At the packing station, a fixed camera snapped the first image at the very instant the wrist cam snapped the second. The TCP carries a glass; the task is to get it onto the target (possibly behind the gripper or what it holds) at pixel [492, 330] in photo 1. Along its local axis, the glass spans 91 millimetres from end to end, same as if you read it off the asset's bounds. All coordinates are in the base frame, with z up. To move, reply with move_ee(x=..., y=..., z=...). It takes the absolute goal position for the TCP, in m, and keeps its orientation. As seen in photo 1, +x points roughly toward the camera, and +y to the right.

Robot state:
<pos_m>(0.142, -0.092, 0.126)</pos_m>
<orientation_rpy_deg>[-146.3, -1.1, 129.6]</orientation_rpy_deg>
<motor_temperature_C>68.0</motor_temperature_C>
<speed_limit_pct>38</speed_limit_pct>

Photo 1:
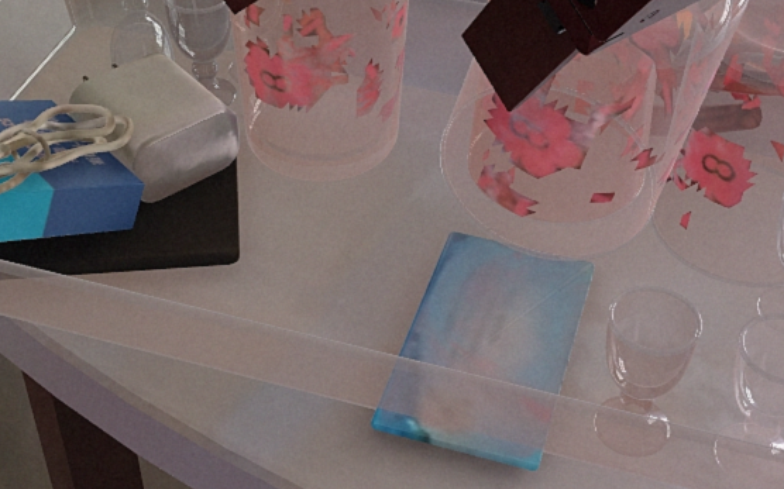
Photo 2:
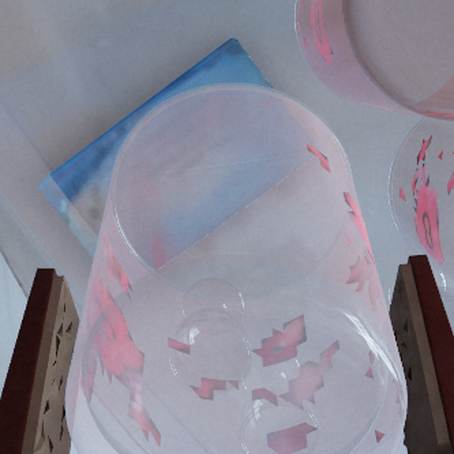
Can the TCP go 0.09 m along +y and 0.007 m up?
move_ee(x=0.142, y=-0.002, z=0.133)
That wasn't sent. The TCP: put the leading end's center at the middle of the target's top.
move_ee(x=0.153, y=-0.105, z=0.065)
